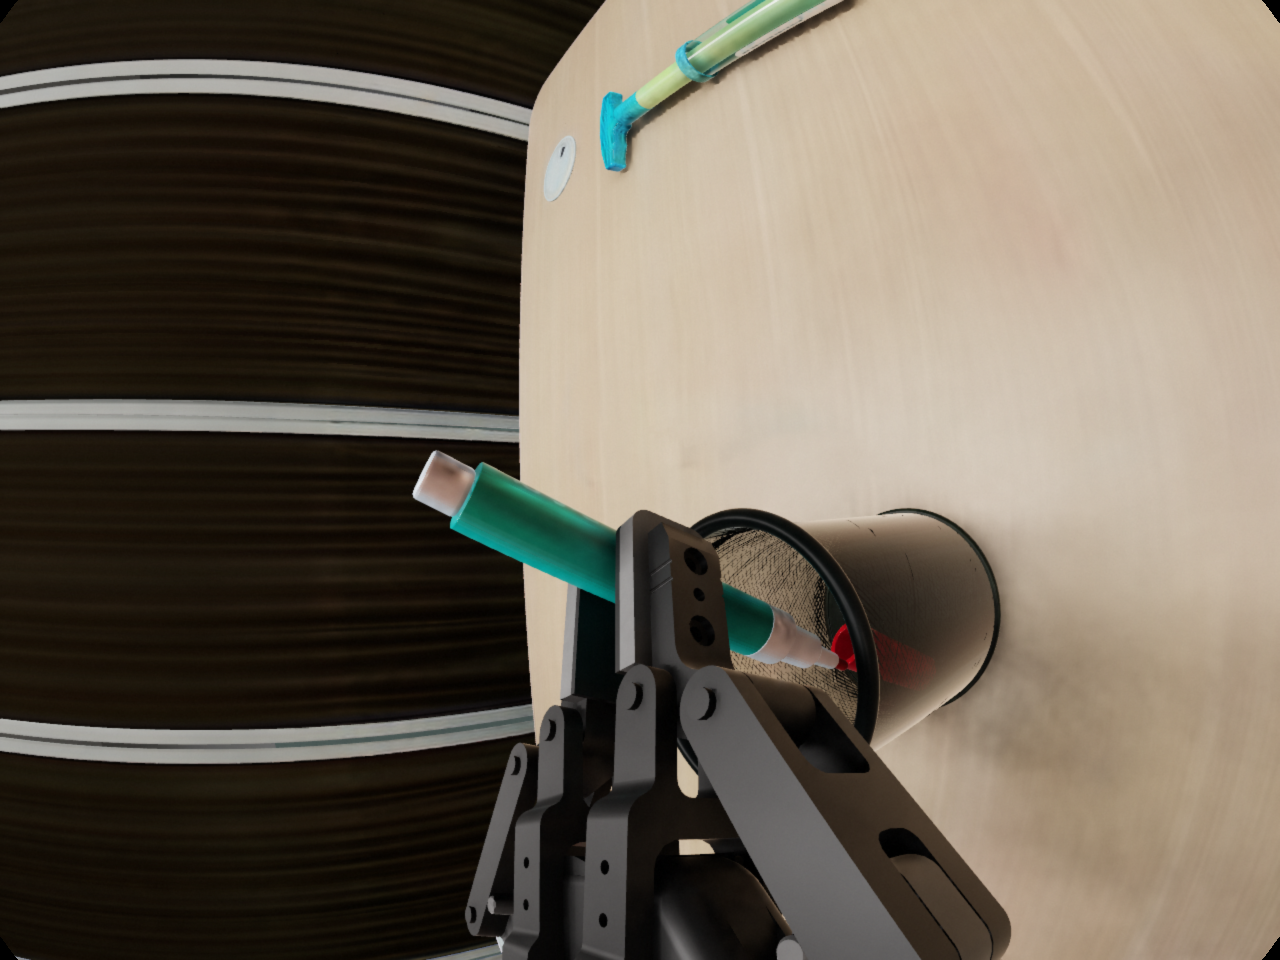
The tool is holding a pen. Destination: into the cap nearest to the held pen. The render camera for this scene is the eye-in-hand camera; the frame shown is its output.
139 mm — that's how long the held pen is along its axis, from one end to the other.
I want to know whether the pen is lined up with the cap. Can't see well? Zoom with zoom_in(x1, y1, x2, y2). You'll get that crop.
zoom_in(750, 600, 920, 770)
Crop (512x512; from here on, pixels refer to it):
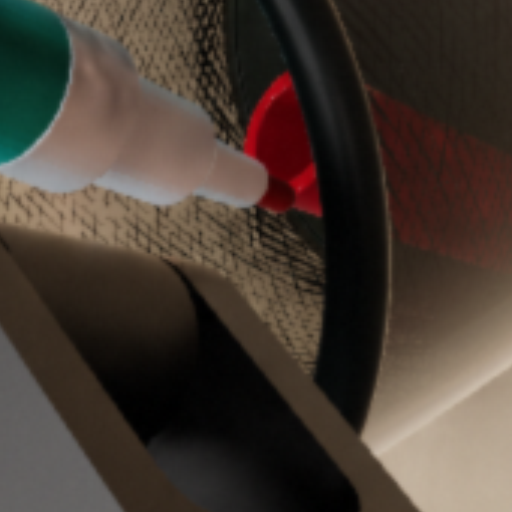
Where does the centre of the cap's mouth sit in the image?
x=290, y=130
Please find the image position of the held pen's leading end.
x=288, y=200
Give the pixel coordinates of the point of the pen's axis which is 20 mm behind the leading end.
x=173, y=153
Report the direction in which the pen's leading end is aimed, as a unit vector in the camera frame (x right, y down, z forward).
[0.81, 0.45, 0.38]
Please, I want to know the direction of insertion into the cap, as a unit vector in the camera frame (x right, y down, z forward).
[0.88, 0.43, 0.20]
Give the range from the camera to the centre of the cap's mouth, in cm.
19.4 cm
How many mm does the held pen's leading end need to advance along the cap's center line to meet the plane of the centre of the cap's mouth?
4.4 mm
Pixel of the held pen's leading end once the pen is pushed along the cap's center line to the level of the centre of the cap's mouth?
x=316, y=210
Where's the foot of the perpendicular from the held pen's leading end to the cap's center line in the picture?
x=263, y=119
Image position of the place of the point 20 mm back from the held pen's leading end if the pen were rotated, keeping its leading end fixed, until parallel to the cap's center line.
x=149, y=147
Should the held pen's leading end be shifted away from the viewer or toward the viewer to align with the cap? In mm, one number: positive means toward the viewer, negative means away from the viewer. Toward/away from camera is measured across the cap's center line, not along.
-10.0
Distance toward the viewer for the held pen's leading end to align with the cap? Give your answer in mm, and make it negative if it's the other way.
-10.0
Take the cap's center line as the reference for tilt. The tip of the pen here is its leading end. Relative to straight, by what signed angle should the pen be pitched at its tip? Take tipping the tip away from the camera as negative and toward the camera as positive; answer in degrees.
+11°
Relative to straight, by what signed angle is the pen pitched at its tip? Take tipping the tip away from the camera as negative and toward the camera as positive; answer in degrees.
-11°
